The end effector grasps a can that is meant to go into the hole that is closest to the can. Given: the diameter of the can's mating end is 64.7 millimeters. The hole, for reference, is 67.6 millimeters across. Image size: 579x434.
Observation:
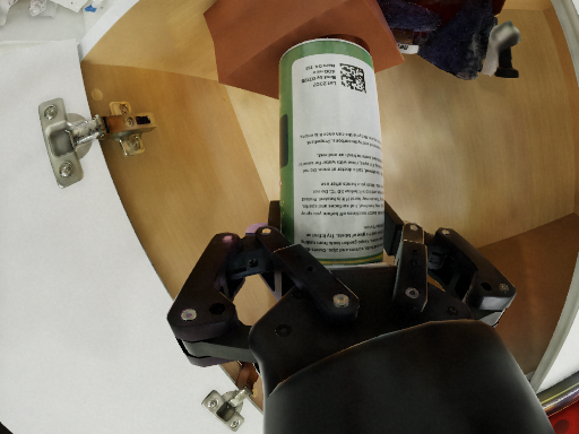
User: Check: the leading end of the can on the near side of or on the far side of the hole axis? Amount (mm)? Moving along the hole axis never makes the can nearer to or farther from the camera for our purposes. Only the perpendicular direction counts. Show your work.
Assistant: Leading end at (325, 63), hole at (327, 61)
Gap along the axis ≈ 10.3 mm
Pushed straight in, it lands at (322, 52)
Its miss has a component of 9.7 px to the near side
Scale that way ≈ 0.69 px/mm
Offset = 9.7 / 0.69 = 14.1 mm
=> near side, 14.1 mm

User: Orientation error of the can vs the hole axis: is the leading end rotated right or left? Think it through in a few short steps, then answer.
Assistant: Leading end at (325, 63)
50 mm back along its center line: (329, 129)
If it were straight, that would be at (345, 127)
The difference has a component of 14.9 px left
At about 1.54 px/mm, that's 14.9 / 1.54 = 9.7 mm
Its rear end leans asin(9.7 / 50) = 11° that way, so its leading end points right
=> right

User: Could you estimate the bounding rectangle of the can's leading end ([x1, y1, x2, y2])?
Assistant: [279, 36, 371, 83]

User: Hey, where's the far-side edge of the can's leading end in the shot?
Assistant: (332, 83)

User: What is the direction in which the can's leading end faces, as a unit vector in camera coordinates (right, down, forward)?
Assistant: [-0.01, -1.00, -0.04]

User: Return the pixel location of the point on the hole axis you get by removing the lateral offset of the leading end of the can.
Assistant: (330, 71)
